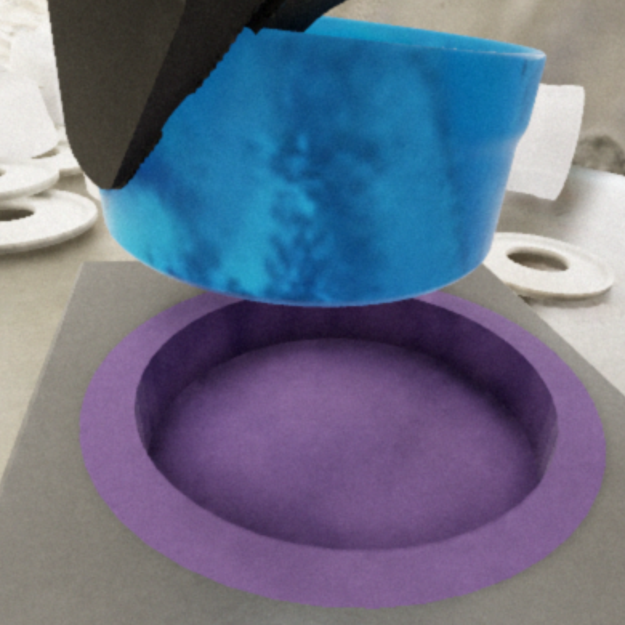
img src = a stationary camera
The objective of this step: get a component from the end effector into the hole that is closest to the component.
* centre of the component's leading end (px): [307, 227]
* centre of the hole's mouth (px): [353, 378]
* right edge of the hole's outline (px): [548, 388]
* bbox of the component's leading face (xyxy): [113, 176, 483, 314]
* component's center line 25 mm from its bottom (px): [315, 48]
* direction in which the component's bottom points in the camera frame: [-0.11, 0.85, 0.52]
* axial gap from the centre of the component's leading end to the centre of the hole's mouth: 17.5 mm
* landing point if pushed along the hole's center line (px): [304, 324]
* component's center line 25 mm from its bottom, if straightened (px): [313, 48]
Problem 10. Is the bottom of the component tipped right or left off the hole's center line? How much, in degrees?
left, 0.5°
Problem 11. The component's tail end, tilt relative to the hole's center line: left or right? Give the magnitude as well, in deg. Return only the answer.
right, 0.5°
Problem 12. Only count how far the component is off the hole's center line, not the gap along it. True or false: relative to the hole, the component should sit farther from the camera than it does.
False
